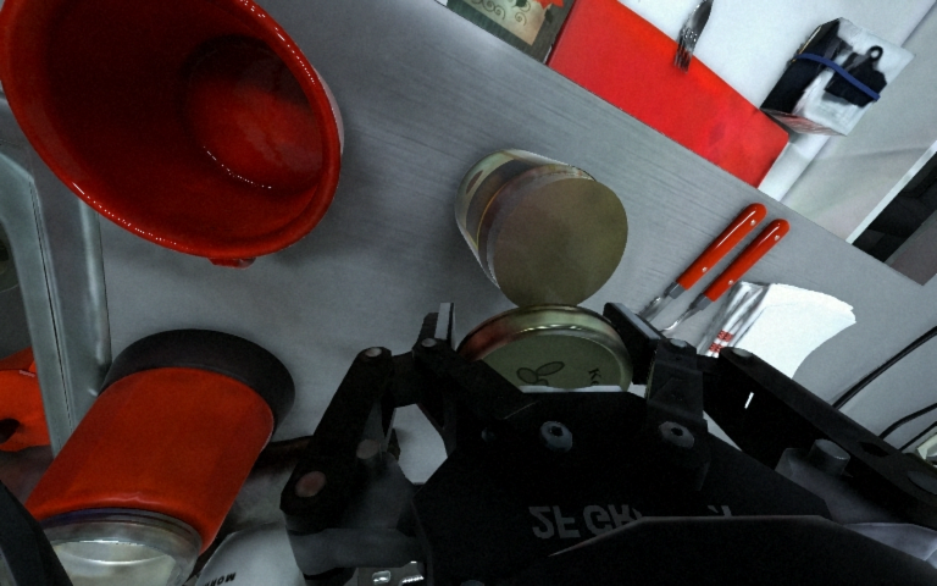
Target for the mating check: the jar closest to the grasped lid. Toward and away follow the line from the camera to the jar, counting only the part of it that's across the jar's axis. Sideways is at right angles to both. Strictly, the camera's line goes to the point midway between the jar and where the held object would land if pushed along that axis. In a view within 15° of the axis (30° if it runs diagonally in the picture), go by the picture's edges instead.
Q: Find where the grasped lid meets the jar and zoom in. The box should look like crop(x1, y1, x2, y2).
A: crop(360, 80, 760, 480)
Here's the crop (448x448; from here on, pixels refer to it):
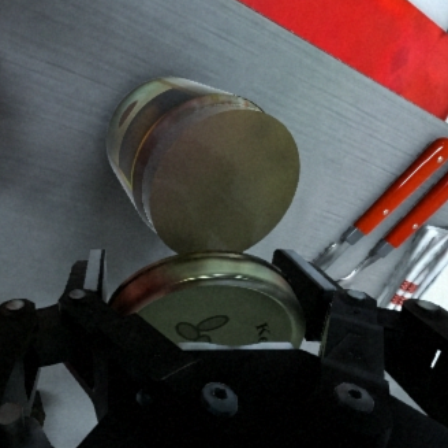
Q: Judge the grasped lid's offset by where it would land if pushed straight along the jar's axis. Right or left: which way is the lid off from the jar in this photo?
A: It's off to the left.
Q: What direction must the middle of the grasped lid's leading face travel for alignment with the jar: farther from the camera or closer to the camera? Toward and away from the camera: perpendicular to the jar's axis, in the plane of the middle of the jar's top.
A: Closer
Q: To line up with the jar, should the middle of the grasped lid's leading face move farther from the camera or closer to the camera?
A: Closer
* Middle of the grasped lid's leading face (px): [198, 323]
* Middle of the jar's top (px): [226, 192]
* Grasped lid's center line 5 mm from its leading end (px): [200, 333]
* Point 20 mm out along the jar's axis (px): [251, 213]
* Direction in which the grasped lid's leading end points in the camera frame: [-0.02, -0.61, 0.79]
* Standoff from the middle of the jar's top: 31.0 mm
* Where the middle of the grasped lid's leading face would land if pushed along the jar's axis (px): [171, 277]
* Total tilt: 14 degrees
